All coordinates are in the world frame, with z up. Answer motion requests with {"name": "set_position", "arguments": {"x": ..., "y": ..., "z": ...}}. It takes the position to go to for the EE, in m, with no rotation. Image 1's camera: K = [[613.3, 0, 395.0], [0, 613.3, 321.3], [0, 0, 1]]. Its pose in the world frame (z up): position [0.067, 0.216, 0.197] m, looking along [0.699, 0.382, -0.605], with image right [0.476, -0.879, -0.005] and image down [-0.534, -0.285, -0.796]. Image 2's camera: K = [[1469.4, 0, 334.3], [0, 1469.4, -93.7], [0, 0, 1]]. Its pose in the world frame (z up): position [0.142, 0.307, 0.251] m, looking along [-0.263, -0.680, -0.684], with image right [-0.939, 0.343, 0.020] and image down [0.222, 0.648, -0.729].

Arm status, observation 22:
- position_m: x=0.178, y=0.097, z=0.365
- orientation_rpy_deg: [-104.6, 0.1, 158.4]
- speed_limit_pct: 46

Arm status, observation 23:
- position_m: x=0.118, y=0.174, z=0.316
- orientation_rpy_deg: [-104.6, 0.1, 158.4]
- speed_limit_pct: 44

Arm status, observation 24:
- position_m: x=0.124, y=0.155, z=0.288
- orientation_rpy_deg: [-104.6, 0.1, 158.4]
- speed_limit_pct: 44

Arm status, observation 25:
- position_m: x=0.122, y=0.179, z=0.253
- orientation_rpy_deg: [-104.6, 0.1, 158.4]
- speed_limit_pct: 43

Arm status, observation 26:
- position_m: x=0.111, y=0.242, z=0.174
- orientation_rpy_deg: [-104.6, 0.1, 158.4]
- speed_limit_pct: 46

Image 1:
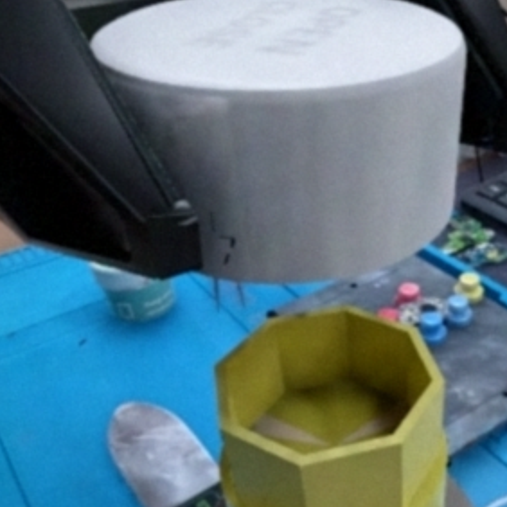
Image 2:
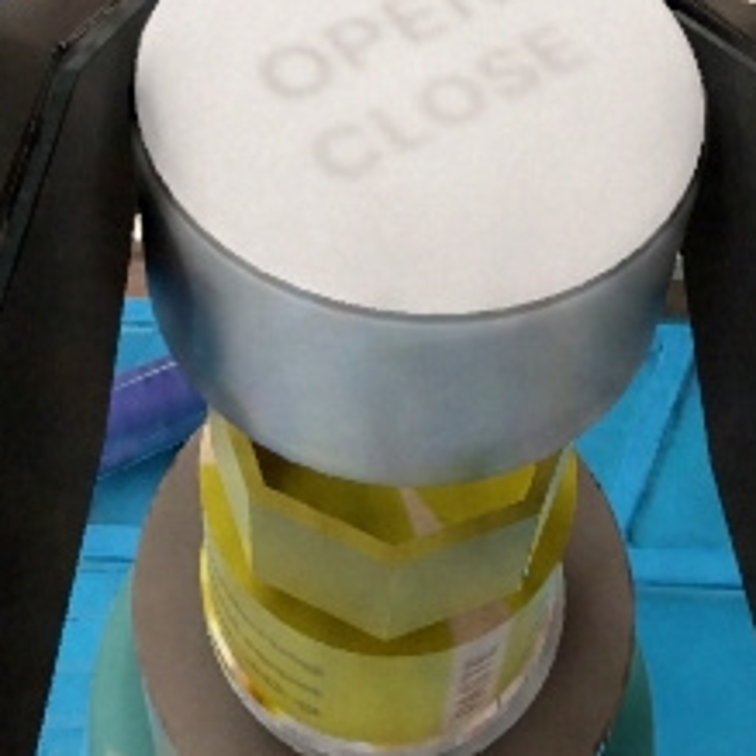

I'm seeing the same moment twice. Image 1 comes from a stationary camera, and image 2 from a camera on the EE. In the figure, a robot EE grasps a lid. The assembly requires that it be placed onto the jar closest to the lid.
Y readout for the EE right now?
0.242 m
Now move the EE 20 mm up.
{"name": "set_position", "arguments": {"x": 0.111, "y": 0.242, "z": 0.194}}
